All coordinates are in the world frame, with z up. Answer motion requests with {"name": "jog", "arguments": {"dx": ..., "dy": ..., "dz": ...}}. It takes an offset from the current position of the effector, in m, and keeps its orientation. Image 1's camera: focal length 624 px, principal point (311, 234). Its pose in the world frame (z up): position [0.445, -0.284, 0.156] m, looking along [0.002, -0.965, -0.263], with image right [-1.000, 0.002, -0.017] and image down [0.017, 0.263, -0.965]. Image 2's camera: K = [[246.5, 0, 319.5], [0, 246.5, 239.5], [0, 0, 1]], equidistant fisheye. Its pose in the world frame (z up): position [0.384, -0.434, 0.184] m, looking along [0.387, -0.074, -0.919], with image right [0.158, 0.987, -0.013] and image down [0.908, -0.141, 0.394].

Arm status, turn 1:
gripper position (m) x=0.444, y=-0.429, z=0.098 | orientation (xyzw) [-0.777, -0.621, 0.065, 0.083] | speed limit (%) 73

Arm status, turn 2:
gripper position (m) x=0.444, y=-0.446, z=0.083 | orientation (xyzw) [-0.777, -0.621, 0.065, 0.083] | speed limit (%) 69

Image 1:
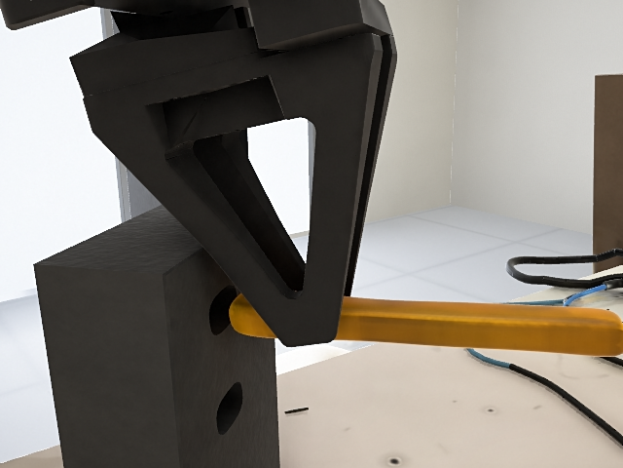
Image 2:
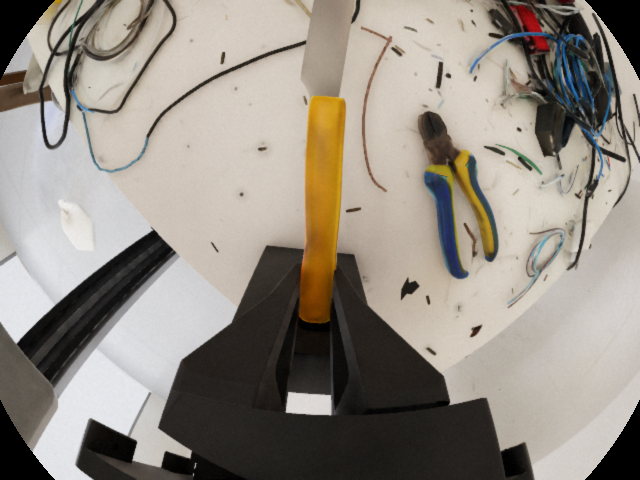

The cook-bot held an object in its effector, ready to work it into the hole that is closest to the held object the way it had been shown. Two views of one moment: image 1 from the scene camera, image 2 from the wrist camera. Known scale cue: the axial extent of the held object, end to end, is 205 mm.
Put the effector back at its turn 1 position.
{"name": "jog", "arguments": {"dx": 0.000, "dy": 0.017, "dz": 0.015}}
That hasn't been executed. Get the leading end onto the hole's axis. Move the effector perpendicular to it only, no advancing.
{"name": "jog", "arguments": {"dx": 0.000, "dy": 0.001, "dz": 0.000}}
